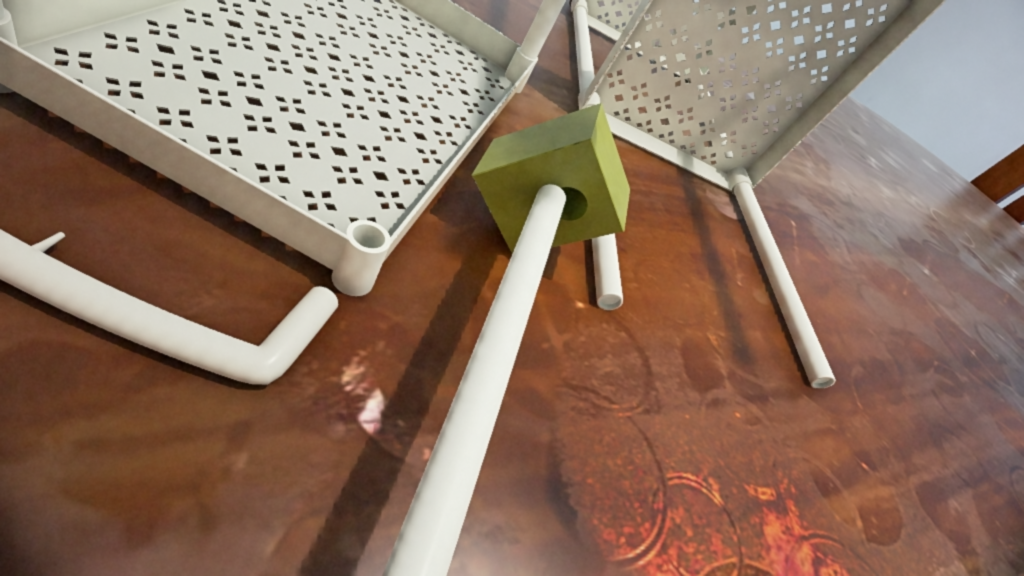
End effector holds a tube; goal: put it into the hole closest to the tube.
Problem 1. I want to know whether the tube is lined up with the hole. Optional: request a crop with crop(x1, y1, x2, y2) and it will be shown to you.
crop(490, 120, 630, 260)
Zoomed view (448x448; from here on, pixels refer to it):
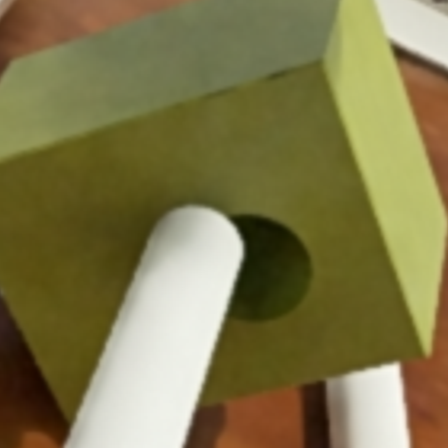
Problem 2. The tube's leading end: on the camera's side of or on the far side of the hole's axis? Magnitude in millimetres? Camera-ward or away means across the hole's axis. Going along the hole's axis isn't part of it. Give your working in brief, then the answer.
Leading end at (196, 247), hole at (250, 269)
Gap along the axis ≈ 2.2 mm
Pushed straight in, it lands at (198, 240)
Its miss has a component of 11.6 px towards the camera
Scale that way ≈ 5.08 px/mm
Offset = 11.6 / 5.08 = 2.3 mm
Answer: 2.3 mm to the camera's side
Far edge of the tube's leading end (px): (184, 285)
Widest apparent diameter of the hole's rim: 124 px
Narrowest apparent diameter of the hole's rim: 106 px
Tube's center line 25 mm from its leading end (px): (167, 326)
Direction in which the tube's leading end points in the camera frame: [0.24, -0.63, 0.74]
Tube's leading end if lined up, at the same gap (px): (248, 276)
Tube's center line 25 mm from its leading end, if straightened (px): (167, 328)
